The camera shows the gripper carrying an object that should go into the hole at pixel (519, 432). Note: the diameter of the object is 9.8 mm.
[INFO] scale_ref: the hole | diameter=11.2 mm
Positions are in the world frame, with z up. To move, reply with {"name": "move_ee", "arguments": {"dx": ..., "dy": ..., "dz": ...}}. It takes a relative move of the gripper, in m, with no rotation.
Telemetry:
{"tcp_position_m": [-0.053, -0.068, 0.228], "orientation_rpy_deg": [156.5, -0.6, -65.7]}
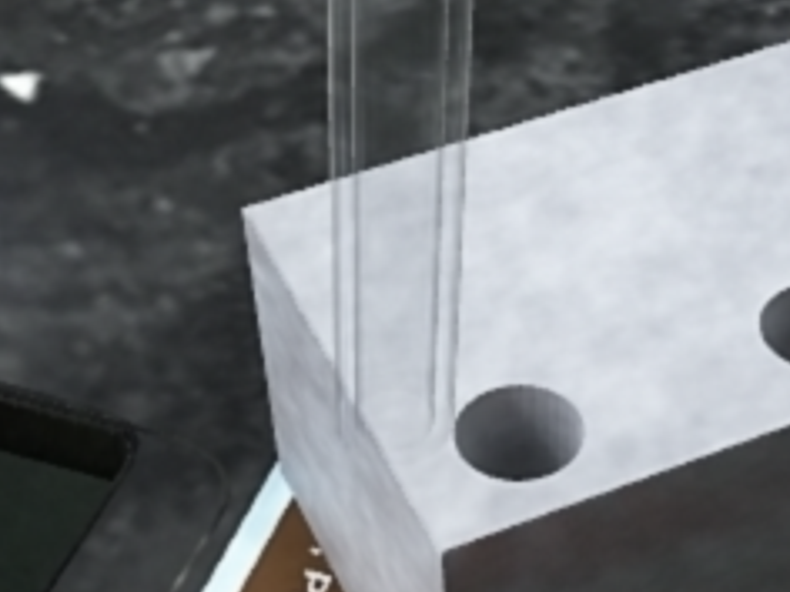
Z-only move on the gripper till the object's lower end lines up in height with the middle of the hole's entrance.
{"name": "move_ee", "arguments": {"dx": 0.000, "dy": 0.000, "dz": -0.004}}
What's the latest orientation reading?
[156.5, -0.6, -65.7]
